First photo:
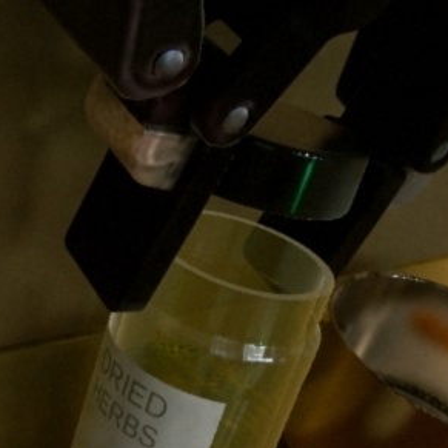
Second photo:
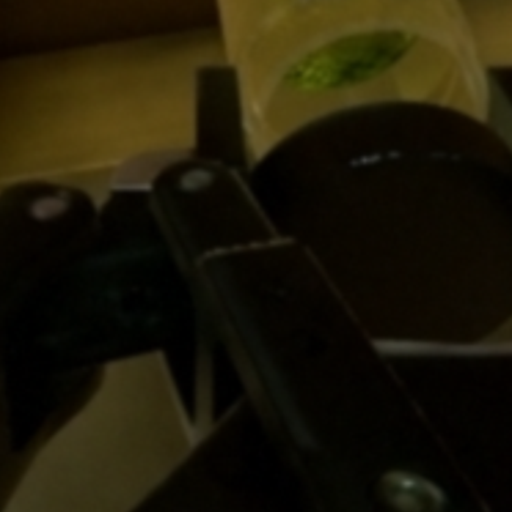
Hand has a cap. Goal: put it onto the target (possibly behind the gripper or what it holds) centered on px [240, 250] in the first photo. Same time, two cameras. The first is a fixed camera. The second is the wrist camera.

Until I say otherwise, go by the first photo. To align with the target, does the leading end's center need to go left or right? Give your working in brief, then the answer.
Leading end at x=240, y=171, target at x=240, y=250
Gap along the axis ≈ 13.5 mm
Pushed straight on, it lands at x=219, y=233
Its miss has a component of 25.5 px left
Scale that way ≈ 5.04 px/mm
Offset = 25.5 / 5.04 = 5.1 mm
=> right
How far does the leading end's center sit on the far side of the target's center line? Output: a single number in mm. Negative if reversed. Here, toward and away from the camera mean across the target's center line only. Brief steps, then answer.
The first photo: leading end at x=240, y=171, target at x=240, y=250
The second photo: leading end at x=378, y=214, target at x=369, y=120
Let g be the gap along the axis, d the offset away from the first photo's camera, and s the offset to the right in the first photo
s ≈ -5.1 mm
In the first photo it looks 14.6 mm out along the axis: 0.94 g + 0.35 d + 0.01 s = 14.6
In the second photo it looks -3.4 mm across the axis (right is positive): -0.93 d - 0.38 s = -3.4
Solving: g = 13.4 mm, d = 5.7 mm
=> 5.7
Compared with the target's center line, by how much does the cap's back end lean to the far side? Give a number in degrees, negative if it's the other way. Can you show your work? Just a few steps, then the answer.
Leading end at x=240, y=171
10 mm back along its center line: x=257, y=123
If it were straight, that would be at x=256, y=123
The difference has a component of 0.4 px to the far side
At about 1.21 px/mm, that's 0.4 / 1.21 = 0.3 mm
Its back end leans asin(0.3 / 10) = 2° that way, so its leading end points to the near side
=> 2
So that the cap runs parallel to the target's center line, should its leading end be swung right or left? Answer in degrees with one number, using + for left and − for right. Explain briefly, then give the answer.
Leading end at x=240, y=171
10 mm back along its center line: x=257, y=123
If it were straight, that would be at x=256, y=123
The difference has a component of 0.8 px right
At about 5.24 px/mm, that's 0.8 / 5.24 = 0.2 mm
Its back end leans asin(0.2 / 10) = 1° that way, so its leading end points left
=> -1
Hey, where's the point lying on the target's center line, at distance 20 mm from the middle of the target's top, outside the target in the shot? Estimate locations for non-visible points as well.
x=274, y=156
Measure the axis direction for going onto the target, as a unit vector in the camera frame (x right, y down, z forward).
[-0.26, 0.86, 0.43]
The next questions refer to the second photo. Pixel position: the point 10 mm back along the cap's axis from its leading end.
x=391, y=262
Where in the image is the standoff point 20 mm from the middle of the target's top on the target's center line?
x=399, y=205
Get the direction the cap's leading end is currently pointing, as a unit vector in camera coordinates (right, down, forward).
[-0.04, -0.55, 0.83]
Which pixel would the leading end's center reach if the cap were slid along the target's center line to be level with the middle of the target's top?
x=360, y=157
